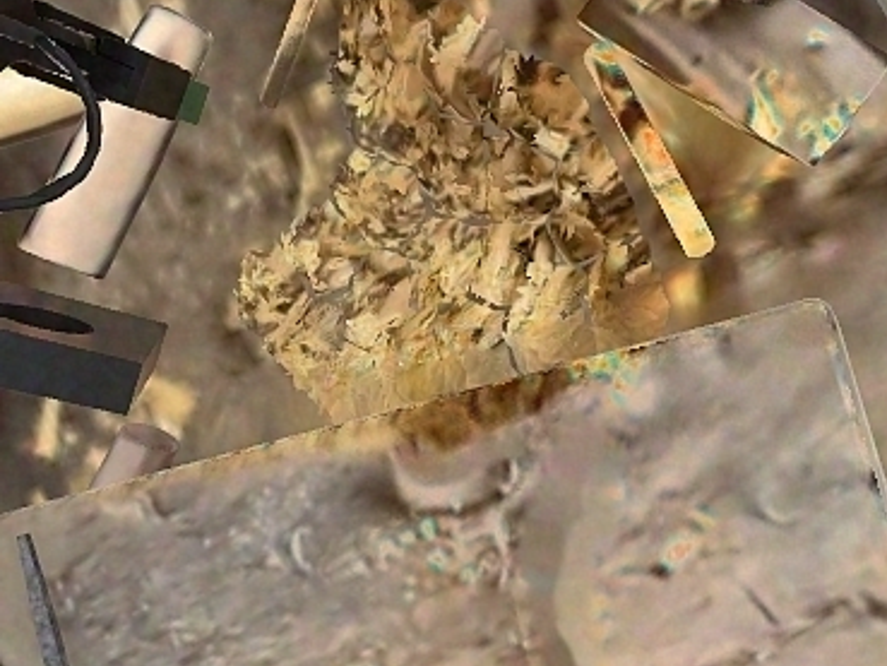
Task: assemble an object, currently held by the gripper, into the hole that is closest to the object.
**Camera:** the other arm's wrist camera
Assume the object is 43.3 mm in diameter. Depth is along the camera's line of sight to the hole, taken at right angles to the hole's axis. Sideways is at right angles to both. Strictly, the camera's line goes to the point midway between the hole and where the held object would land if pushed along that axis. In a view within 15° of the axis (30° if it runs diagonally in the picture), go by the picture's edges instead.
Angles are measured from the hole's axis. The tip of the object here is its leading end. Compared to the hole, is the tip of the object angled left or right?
Left.
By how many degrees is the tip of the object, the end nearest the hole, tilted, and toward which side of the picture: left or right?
9.0° to the left
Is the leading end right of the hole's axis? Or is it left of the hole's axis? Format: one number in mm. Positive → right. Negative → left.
0.6
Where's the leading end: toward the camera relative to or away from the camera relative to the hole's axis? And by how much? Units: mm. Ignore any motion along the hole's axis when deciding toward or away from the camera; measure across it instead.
Unclear from this view: probably between 11.0 mm toward and 14.0 mm away. A closer look or another angle would help.
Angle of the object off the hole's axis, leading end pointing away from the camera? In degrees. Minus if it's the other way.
-7.1
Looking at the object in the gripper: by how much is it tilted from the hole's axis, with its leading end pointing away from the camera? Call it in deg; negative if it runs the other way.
-7.1
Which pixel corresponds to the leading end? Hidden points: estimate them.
(60, 263)
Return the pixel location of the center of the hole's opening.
(43, 318)
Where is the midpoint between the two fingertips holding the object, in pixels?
(163, 89)
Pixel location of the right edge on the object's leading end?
(104, 280)
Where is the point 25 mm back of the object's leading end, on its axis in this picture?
(81, 222)
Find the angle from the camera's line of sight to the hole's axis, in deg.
77.4
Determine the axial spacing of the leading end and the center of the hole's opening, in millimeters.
32.5
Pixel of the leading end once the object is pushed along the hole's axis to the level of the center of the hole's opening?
(44, 319)
